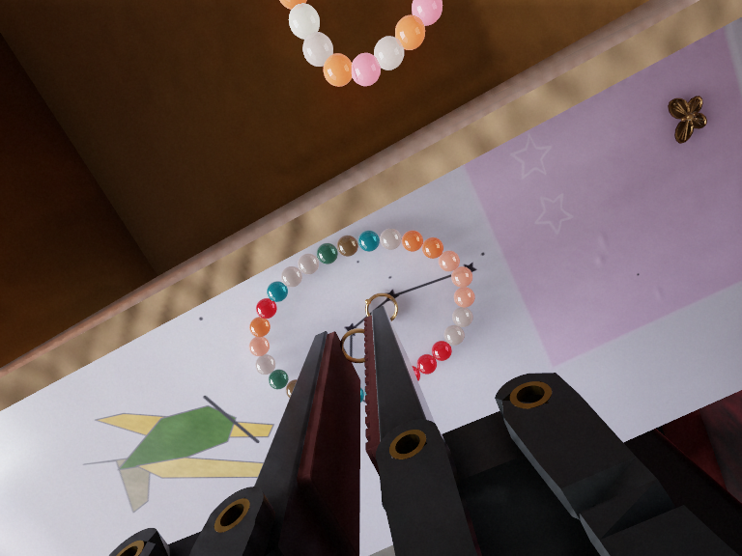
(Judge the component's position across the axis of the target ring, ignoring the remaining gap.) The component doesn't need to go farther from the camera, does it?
No, it doesn't.
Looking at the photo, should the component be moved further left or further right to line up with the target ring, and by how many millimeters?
Further right, 8.5 mm
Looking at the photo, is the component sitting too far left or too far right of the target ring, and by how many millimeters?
Too far left, 8.5 mm
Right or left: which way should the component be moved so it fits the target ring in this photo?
right
